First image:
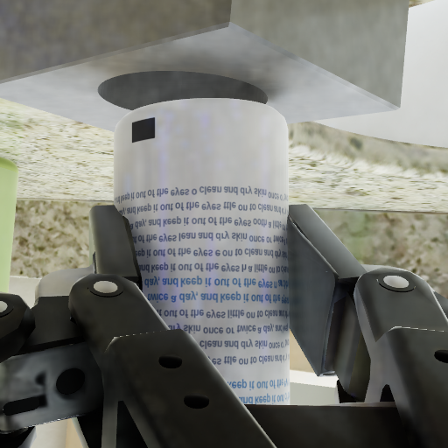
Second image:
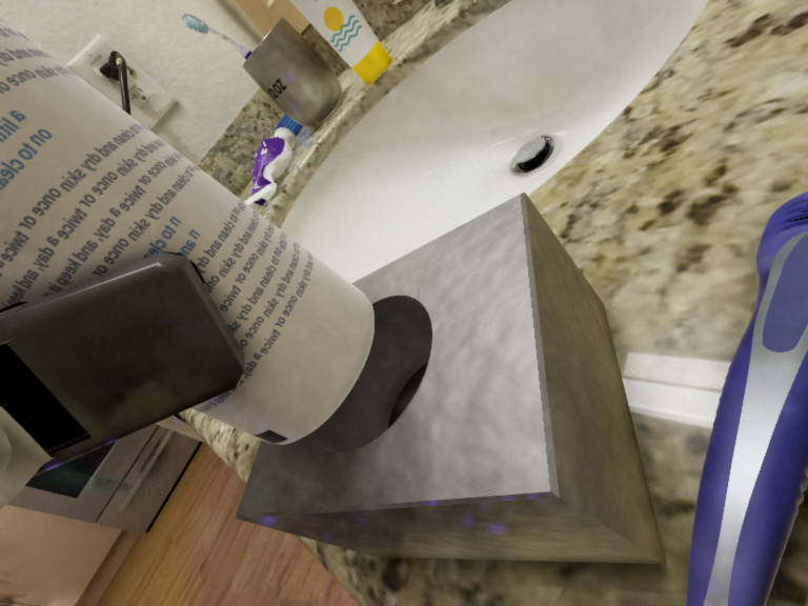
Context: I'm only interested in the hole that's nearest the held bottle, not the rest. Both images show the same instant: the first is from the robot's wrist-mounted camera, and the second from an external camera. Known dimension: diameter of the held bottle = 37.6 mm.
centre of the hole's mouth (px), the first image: [181, 96]
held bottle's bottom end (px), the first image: [199, 116]
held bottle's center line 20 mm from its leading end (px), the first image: [199, 207]
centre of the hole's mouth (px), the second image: [364, 366]
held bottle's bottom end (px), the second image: [324, 367]
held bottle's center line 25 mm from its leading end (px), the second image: [224, 307]
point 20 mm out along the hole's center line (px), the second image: [294, 321]
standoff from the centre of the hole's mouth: 6 mm
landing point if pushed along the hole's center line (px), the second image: [342, 378]
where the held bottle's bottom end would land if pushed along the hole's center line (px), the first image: [201, 91]
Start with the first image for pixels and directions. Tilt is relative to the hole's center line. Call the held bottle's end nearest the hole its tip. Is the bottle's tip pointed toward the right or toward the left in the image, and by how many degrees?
Toward the left, 5°
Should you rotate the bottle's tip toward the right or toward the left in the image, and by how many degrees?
Toward the right, 5°
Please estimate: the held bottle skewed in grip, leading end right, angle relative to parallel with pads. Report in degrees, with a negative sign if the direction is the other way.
+1
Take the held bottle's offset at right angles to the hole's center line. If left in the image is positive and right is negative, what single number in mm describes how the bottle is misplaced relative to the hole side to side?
-4 mm
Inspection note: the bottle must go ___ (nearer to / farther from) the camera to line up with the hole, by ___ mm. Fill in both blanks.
Farther from, 5 mm
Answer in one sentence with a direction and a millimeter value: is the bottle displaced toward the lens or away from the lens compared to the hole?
It is displaced 5 mm toward the lens.
